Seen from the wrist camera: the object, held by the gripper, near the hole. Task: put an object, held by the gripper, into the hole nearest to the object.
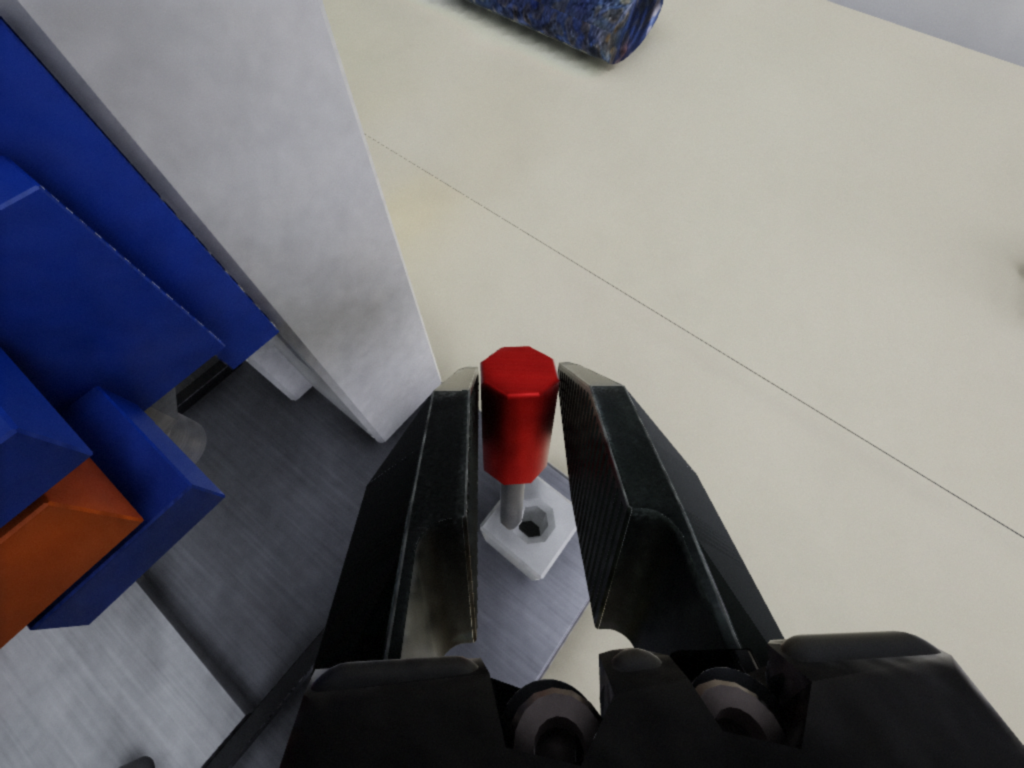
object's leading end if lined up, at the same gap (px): (533, 518)
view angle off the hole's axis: 8.4 degrees
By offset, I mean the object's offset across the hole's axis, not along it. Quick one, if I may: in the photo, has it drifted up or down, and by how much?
Down, 2 mm
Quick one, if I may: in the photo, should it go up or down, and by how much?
Up, 2 mm
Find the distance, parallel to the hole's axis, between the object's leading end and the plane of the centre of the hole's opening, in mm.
Unclear from nearly end-on: about 0 to 10 mm. A side view would settle it.
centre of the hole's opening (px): (533, 520)
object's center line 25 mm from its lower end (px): (512, 478)
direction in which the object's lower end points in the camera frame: [-0.03, 0.72, 0.69]
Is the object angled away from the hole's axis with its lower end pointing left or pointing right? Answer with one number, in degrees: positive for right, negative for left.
-1.2
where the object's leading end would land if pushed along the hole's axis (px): (510, 527)
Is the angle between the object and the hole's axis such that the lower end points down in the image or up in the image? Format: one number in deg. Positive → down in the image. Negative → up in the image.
+20.7
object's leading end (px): (510, 526)
